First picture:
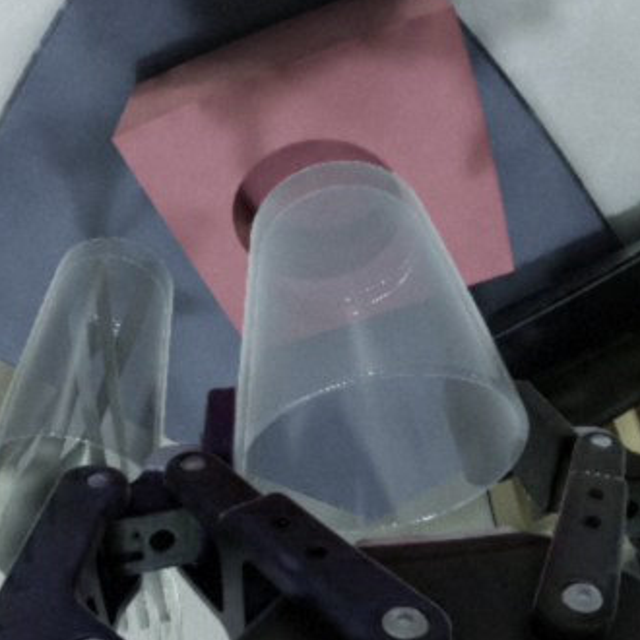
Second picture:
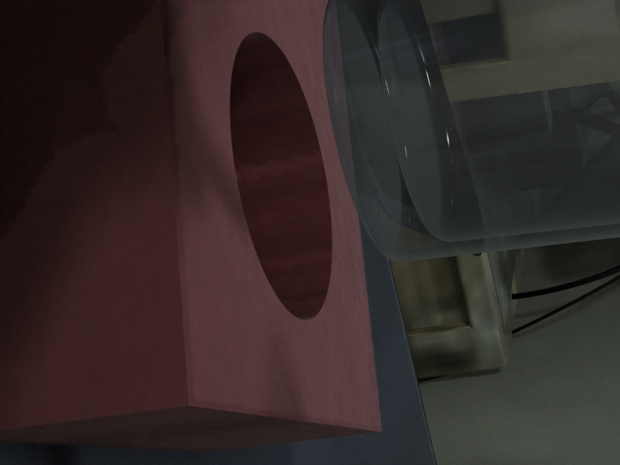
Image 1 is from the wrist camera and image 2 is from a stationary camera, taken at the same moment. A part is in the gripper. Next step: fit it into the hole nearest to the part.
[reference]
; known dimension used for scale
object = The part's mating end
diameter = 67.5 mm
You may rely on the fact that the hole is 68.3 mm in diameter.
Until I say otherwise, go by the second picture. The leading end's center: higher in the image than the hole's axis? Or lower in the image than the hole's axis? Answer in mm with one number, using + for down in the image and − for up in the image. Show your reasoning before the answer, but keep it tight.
Leading end at (365, 126), hole at (286, 175)
Gap along the axis ≈ 21.2 mm
Pushed straight in, it lands at (278, 143)
Its miss has a component of 33.5 px up in the image
Scale that way ≈ 4.26 px/mm
Offset = 33.5 / 4.26 = 7.9 mm
Final answer: -7.9
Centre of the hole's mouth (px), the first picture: (318, 215)
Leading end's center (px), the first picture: (338, 235)
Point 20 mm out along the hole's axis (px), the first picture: (323, 245)
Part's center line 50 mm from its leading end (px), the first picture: (359, 332)
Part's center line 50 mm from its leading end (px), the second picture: (586, 78)
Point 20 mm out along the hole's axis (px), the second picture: (367, 160)
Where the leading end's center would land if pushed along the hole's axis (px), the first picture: (332, 203)
